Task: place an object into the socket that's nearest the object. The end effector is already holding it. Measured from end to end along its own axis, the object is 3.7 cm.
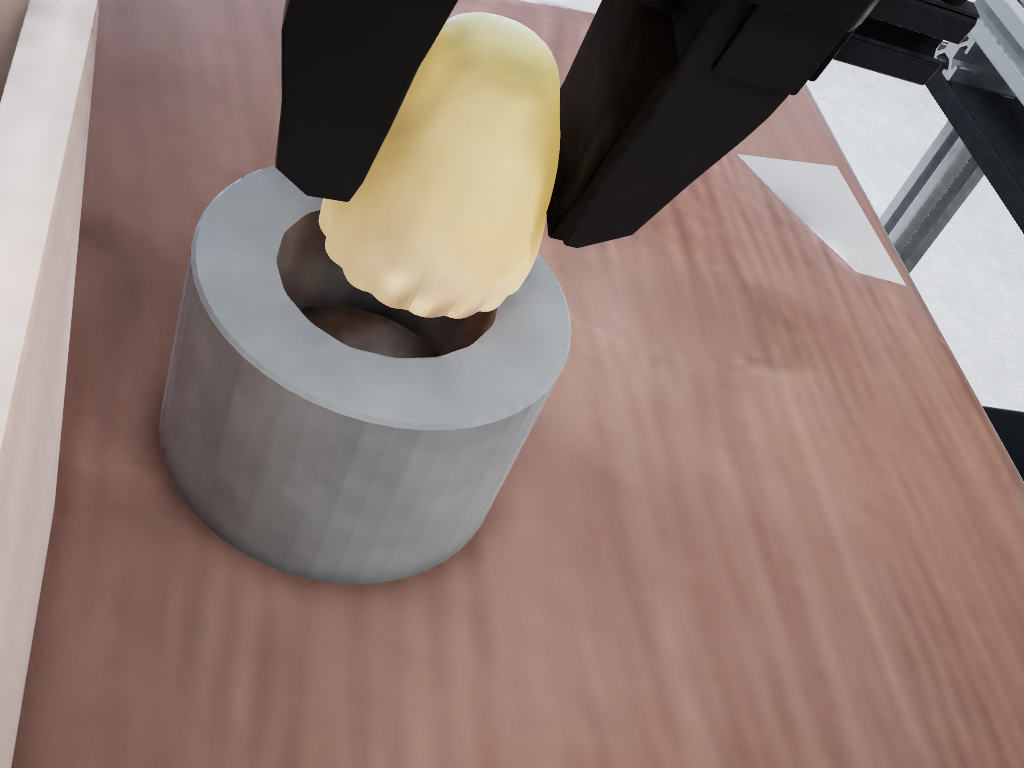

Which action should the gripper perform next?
Swing the object's rear end 2° left and 4° away from the camera, pivoting on its bottom. Move the object 2.7 mm left and 4.7 mm towards the camera. Then push it straight in.
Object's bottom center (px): (422, 245)
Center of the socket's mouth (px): (391, 278)
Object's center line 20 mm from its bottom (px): (466, 142)
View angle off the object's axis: 48°
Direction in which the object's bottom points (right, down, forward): [-0.35, 0.61, 0.72]
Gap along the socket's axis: 4.1 mm
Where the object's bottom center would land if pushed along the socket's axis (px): (415, 265)
